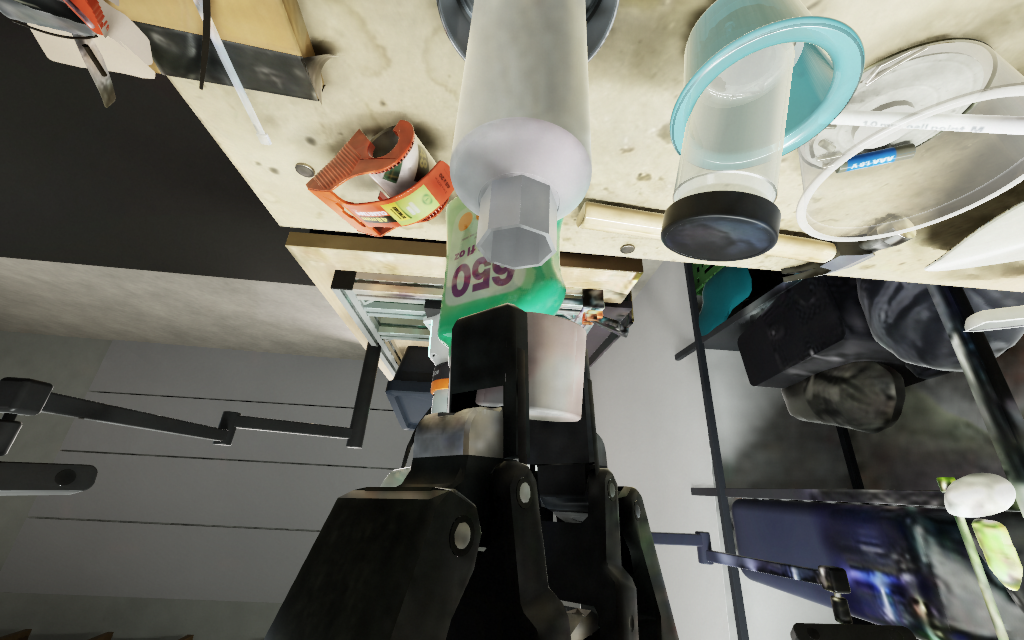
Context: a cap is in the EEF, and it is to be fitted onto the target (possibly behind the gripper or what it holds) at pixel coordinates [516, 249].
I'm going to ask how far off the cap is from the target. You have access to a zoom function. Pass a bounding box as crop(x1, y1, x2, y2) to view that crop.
crop(420, 160, 630, 370)
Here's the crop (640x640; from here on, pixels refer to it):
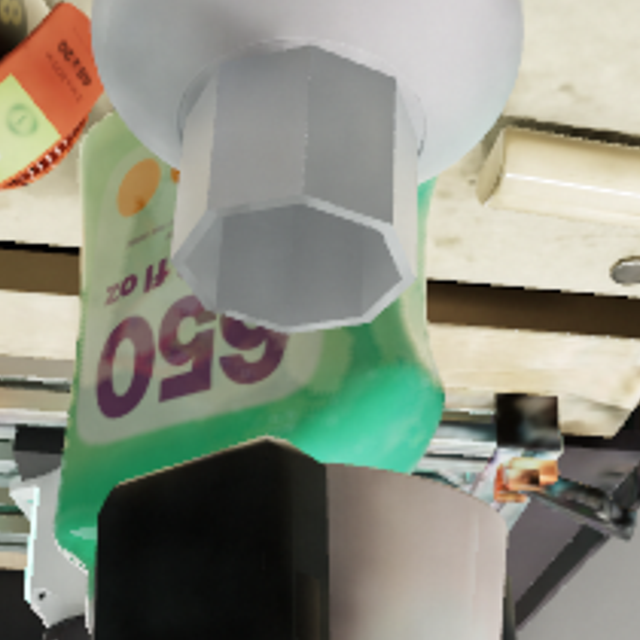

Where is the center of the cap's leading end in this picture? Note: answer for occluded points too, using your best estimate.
(343, 515)

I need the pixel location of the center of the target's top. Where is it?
(293, 271)

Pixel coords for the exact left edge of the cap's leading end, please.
(183, 498)

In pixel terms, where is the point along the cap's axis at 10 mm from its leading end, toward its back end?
(332, 613)

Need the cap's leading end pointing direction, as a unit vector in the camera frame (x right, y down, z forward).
[0.12, -0.94, 0.31]

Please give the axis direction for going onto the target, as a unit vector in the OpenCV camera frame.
[0.05, -0.92, 0.39]

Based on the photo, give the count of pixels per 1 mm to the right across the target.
9.1

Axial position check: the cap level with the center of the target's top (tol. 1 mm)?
no

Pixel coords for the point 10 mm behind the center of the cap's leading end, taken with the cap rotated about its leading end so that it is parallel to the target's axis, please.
(340, 611)

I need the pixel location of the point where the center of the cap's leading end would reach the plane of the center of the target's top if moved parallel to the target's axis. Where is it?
(351, 271)

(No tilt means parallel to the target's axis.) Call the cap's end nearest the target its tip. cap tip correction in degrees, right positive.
-4

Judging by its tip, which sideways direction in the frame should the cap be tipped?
Left

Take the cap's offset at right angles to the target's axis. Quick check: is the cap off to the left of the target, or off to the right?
It's off to the right.

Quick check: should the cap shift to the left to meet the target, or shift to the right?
It should shift to the left.

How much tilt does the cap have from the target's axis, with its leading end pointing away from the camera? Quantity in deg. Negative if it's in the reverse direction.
-5

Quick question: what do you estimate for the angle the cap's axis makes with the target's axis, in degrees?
7
